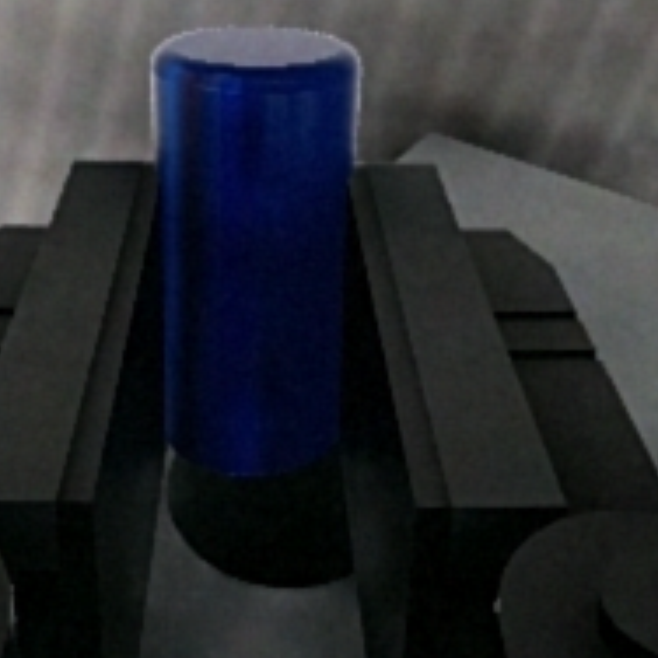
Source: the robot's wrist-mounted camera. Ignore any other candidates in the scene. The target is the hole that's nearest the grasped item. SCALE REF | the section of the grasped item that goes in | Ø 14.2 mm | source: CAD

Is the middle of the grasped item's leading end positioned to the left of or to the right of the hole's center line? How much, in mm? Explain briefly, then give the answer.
Leading end at (251, 422), hole at (284, 485)
Gap along the axis ≈ 7.1 mm
Pushed straight in, it lands at (249, 488)
Its miss has a component of 35.6 px left
Scale that way ≈ 12.31 px/mm
Offset = 35.6 / 12.31 = 2.9 mm
Answer: left, 2.9 mm

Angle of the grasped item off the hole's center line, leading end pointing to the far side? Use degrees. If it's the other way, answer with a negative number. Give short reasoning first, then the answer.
If it were straight, the grasped item would be seen about 46° from end-on
It's seen about 57° from end-on
Its rear end leans 57 - 46 = 11° to the far side, so its leading end points to the near side
Answer: -11
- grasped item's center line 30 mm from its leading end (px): (256, 47)
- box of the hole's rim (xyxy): [165, 401, 403, 588]
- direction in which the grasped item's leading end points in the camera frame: [-0.01, 0.96, 0.27]
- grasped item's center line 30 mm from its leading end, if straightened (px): (262, 77)
